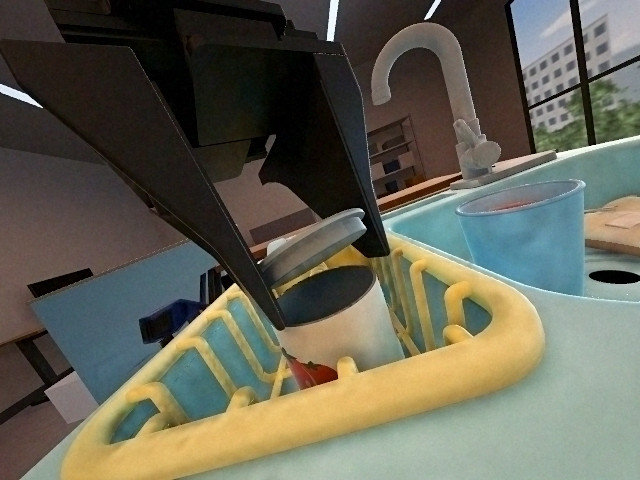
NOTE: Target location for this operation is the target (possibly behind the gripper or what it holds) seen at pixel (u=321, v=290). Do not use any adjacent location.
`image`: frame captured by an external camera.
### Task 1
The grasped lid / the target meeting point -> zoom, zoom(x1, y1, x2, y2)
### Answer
zoom(190, 180, 460, 450)
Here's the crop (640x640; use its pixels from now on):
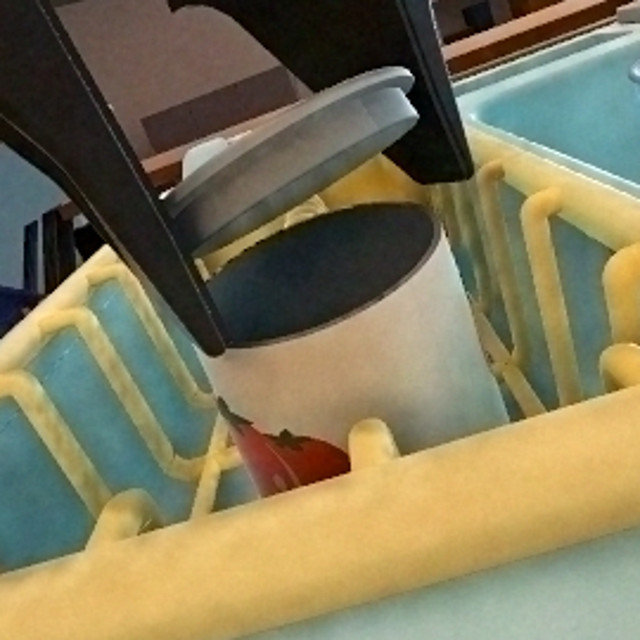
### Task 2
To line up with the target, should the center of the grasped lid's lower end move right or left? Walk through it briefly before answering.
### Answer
Bottom at (306, 191), target at (311, 260)
Gap along the axis ≈ 12.4 mm
Pushed straight in, it lands at (333, 260)
Its miss has a component of 20.9 px right
Scale that way ≈ 6.11 px/mm
Offset = 20.9 / 6.11 = 3.4 mm
So: Left
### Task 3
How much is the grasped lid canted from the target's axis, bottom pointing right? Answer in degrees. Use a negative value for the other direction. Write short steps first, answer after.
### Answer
Bottom at (306, 191)
10 mm back along its center line: (273, 137)
If it were straight, that would be at (283, 131)
The difference has a component of 10.4 px left
At about 6.41 px/mm, that's 10.4 / 6.41 = 1.6 mm
Its rear end leans asin(1.6 / 10) = 9° that way, so its bottom points right
So: 9
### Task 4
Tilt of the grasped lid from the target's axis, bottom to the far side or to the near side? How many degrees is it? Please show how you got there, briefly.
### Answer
If it were straight, the grasped lid would be seen about 75° from end-on
It's seen about 95° from end-on
Its rear end leans 95 - 75 = 20° to the far side, so its bottom points to the near side
So: 20 deg to the near side
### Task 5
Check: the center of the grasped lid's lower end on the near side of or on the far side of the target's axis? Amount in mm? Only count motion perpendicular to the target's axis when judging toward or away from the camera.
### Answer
3.5 mm to the near side
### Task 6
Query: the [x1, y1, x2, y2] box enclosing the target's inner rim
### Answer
[193, 203, 433, 346]
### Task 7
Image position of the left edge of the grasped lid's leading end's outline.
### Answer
(190, 261)
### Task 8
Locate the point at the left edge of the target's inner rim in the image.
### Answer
(192, 310)
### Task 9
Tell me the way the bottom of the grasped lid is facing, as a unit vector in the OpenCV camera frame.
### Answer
[0.52, 0.84, -0.17]
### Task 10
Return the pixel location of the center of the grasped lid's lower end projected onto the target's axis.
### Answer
(284, 194)
